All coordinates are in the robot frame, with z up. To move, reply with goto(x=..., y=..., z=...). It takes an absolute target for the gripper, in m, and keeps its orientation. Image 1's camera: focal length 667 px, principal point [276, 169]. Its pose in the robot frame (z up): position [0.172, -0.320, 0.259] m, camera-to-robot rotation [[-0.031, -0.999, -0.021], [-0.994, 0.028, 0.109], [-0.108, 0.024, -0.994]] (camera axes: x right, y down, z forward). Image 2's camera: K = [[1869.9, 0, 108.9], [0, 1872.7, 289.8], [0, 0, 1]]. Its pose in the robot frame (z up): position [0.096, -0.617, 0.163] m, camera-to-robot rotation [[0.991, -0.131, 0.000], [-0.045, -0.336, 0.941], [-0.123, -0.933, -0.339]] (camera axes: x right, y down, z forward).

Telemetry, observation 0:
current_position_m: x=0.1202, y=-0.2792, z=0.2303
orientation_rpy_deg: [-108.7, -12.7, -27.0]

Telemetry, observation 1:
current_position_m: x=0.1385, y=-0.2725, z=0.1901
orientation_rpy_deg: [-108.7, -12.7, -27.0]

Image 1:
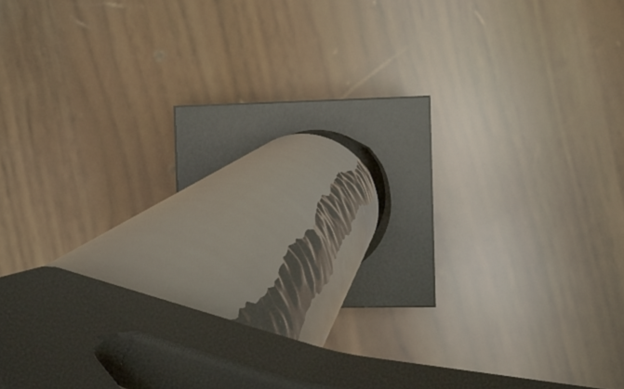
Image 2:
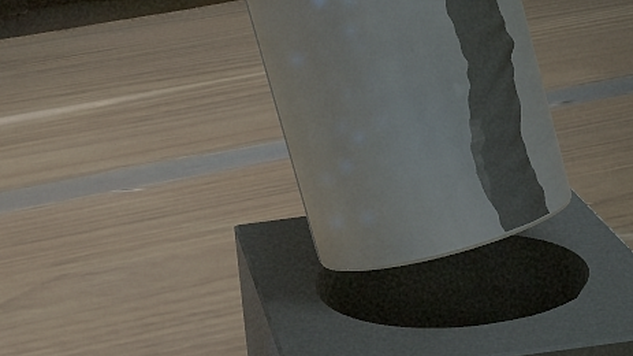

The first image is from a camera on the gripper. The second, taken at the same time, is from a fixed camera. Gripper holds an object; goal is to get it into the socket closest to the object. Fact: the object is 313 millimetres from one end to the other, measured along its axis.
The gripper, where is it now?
x=0.1385, y=-0.2725, z=0.1901

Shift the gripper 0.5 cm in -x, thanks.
goto(x=0.1335, y=-0.2725, z=0.1901)

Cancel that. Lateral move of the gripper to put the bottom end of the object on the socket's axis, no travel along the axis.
goto(x=0.1386, y=-0.2756, z=0.1901)

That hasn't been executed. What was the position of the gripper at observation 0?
x=0.1202, y=-0.2792, z=0.2303
